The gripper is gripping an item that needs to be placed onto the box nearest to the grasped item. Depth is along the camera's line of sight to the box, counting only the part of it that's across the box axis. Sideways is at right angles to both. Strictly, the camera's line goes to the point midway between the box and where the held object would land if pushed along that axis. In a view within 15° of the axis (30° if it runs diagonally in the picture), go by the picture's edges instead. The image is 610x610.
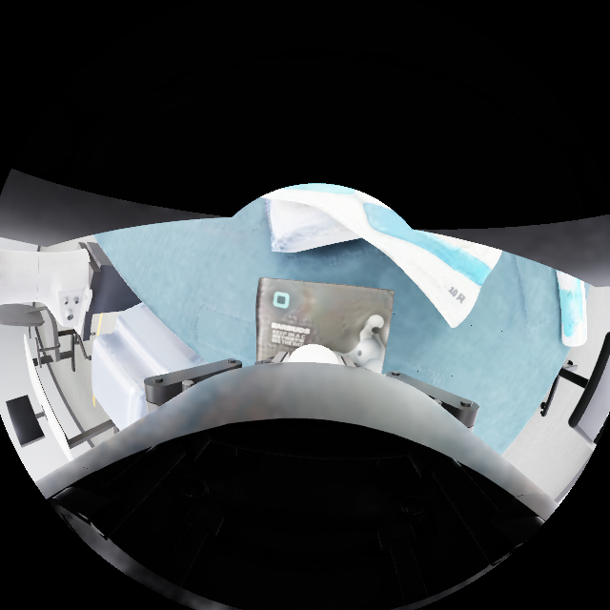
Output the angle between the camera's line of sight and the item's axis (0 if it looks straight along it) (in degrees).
30 degrees
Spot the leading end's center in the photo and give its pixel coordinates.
[313, 367]
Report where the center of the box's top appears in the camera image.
[316, 346]
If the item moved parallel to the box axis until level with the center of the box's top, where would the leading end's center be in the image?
[315, 363]
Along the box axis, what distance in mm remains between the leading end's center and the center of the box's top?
Can't tell exactly from this far: about 0 to 12 mm. A closer look would settle it.
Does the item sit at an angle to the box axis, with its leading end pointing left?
Yes
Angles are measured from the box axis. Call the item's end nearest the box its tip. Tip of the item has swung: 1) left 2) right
1
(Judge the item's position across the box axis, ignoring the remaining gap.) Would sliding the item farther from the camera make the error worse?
Yes
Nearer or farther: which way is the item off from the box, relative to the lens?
Farther
